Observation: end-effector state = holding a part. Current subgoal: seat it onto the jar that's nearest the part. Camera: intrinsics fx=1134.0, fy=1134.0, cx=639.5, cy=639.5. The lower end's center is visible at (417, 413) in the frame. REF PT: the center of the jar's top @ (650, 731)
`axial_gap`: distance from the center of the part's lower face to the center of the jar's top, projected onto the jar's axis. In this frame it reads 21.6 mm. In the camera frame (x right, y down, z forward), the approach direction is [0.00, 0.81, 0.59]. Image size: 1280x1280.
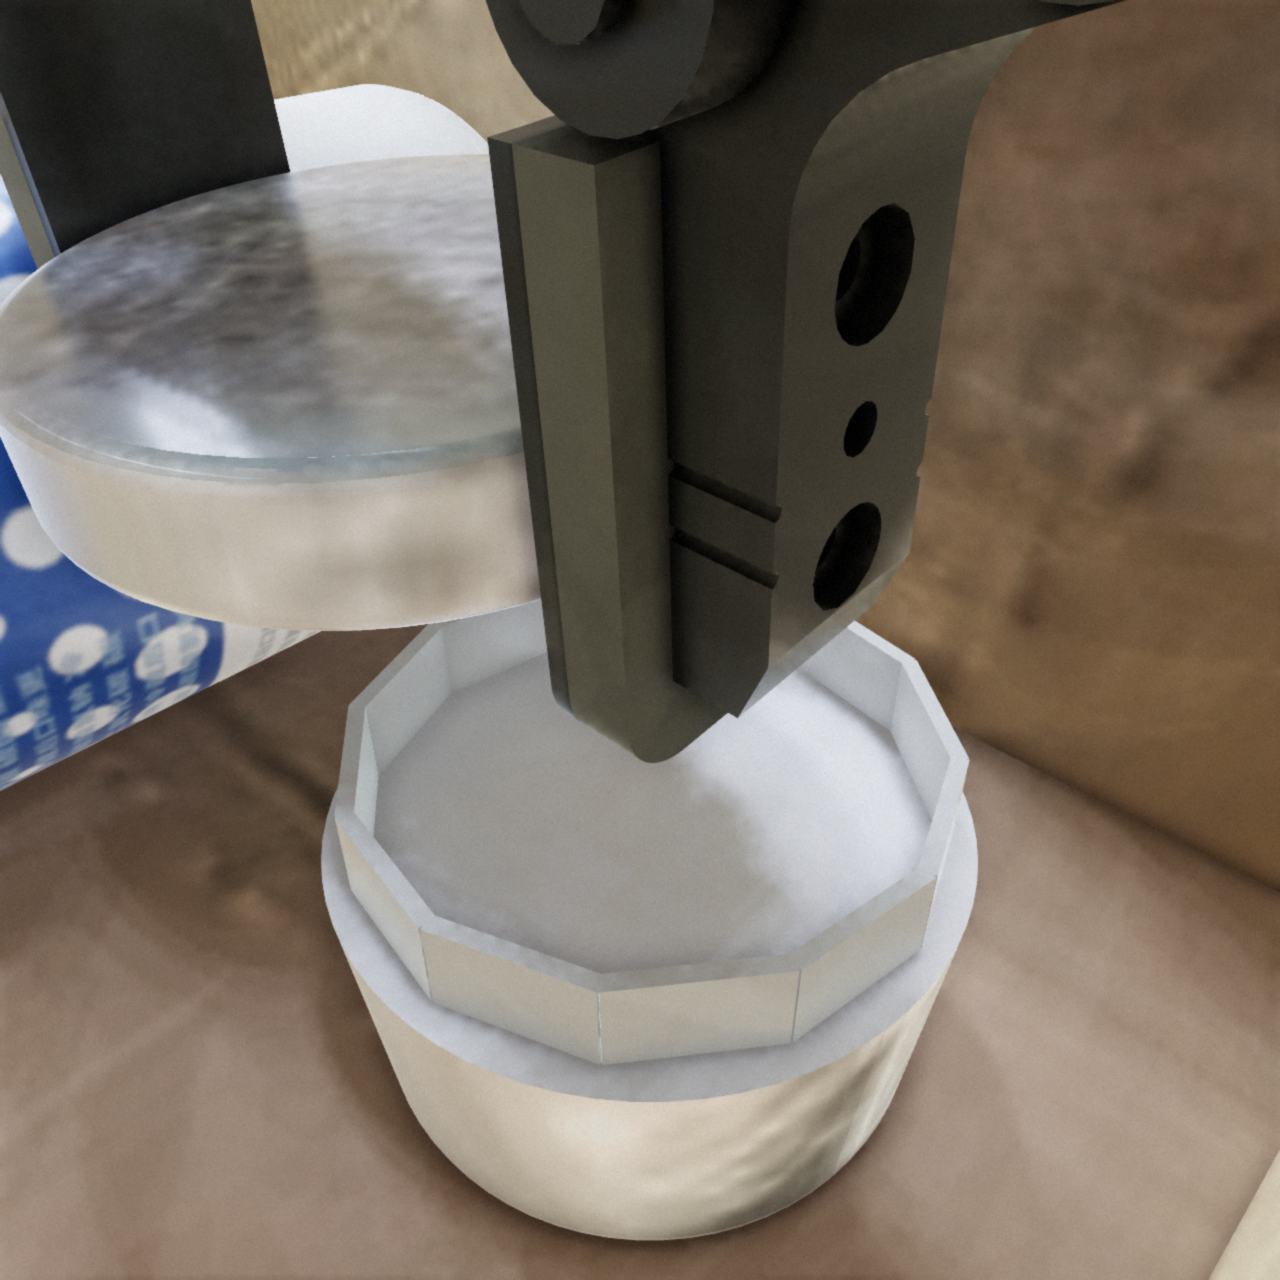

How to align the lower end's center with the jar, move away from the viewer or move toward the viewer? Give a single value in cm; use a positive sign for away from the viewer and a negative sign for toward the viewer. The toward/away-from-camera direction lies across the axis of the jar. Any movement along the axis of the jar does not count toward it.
-1.53

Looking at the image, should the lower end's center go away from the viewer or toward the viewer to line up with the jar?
toward

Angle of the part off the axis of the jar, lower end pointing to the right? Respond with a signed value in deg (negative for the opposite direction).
+2

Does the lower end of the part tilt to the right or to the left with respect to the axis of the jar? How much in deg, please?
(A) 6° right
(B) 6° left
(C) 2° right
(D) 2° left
C

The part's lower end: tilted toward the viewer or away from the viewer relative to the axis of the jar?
away

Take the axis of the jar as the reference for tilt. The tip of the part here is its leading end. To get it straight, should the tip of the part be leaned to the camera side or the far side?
Lean it 3° to the camera side.

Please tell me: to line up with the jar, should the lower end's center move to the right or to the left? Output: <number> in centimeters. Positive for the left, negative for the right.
-1.66

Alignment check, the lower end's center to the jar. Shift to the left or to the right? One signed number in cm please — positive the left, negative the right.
-1.66

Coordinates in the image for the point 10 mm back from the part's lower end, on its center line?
(395, 290)

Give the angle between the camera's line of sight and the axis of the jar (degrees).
49

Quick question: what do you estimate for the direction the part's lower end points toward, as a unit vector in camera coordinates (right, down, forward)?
[0.04, 0.77, 0.64]

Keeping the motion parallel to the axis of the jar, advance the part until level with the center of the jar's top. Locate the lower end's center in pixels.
(446, 634)

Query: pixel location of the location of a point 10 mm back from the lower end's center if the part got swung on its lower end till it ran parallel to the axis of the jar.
(401, 287)
